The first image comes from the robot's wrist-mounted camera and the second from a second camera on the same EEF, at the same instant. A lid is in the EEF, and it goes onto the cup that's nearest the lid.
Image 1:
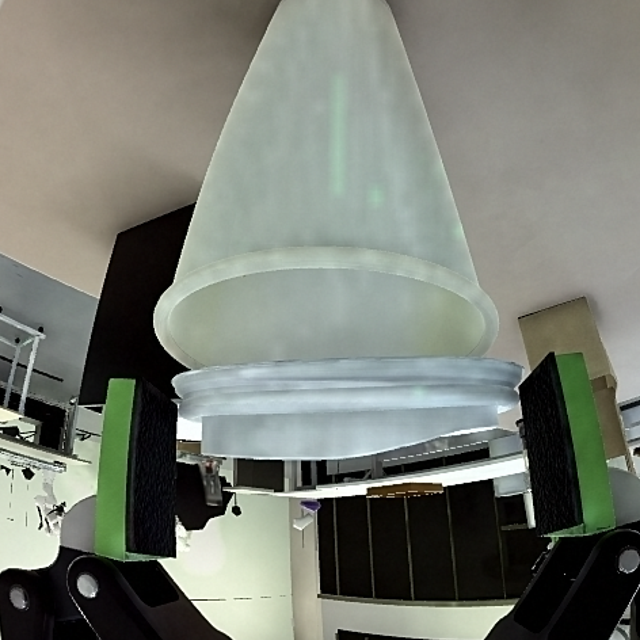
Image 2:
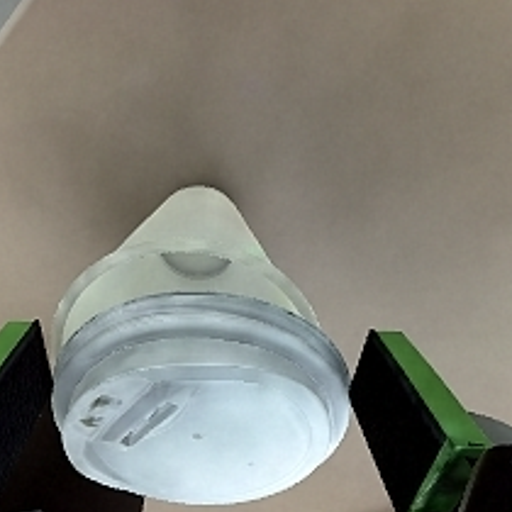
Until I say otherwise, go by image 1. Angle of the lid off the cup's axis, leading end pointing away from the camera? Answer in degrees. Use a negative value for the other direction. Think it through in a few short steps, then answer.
Leading end at (348, 390)
10 mm back along its center line: (350, 427)
If it were straight, that would be at (349, 426)
The difference has a component of 1.4 px away from the camera
At about 0.82 px/mm, that's 1.4 / 0.82 = 1.7 mm
Its rear end leans asin(1.7 / 10) = 10° that way, so its leading end points towards the camera
Final answer: -10
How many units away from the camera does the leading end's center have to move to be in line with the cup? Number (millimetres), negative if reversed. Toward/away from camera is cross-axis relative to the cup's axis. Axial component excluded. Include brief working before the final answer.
Image 1: leading end at (348, 390), cup at (327, 354)
Image 2: leading end at (198, 409), cup at (184, 375)
Let g be the gap along the axis, d the offset away from image 1's camera, and s the offset to the right in image 1
s ≈ 5.5 mm
In image 1 it looks 9.8 mm out along the axis: 0.93 g + 0.37 d - 0.01 s = 9.8
In image 2 it looks 10.6 mm out along the axis: 0.61 g + 0.79 d - 0.01 s = 10.6
Solving: g = 7.6 mm, d = 7.7 mm
Final answer: -7.7
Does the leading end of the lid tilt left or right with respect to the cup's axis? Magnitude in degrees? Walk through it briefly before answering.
Leading end at (348, 390)
10 mm back along its center line: (350, 427)
If it were straight, that would be at (349, 426)
The difference has a component of 0.6 px right
At about 3.82 px/mm, that's 0.6 / 3.82 = 0.2 mm
Its rear end leans asin(0.2 / 10) = 1° that way, so its leading end points left
Final answer: 1° left
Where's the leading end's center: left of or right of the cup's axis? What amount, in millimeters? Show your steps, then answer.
Leading end at (348, 390), cup at (327, 354)
Gap along the axis ≈ 7.6 mm
Pushed straight on, it lands at (347, 364)
Its miss has a component of 20.5 px right
Scale that way ≈ 3.75 px/mm
Offset = 20.5 / 3.75 = 5.5 mm
Final answer: 5.5 mm right
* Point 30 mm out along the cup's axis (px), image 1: (329, 469)
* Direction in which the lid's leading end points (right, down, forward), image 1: [-0.06, -0.91, 0.41]
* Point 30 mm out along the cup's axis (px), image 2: (177, 445)
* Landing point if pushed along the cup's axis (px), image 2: (199, 394)
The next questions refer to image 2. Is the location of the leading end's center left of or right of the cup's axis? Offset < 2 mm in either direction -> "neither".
Right
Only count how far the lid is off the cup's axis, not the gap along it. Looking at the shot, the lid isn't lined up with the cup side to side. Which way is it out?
Right
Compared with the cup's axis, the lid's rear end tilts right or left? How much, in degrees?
1° right
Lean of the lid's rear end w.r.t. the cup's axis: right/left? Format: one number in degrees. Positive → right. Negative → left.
1
